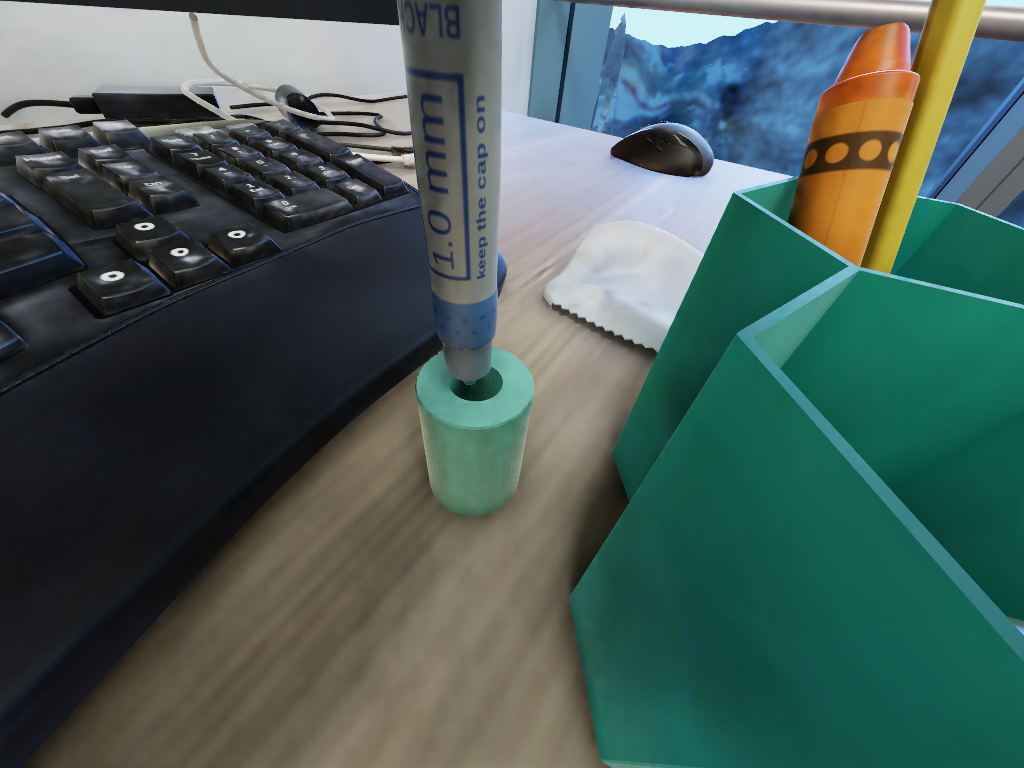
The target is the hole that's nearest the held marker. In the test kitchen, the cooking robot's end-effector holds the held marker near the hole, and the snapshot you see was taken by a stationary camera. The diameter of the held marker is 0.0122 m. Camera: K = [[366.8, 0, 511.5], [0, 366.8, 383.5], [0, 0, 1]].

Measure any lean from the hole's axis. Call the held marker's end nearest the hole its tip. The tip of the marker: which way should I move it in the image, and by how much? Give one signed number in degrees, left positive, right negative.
2°

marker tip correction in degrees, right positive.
-2

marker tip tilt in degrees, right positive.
2

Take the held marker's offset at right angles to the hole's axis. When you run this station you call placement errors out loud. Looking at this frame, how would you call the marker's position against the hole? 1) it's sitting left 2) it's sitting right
1

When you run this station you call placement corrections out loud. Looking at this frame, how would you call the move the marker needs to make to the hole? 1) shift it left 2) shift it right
2

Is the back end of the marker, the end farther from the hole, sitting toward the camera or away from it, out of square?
Toward the camera

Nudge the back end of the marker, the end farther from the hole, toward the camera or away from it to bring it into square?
Away from it

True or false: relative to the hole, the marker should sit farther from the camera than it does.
True
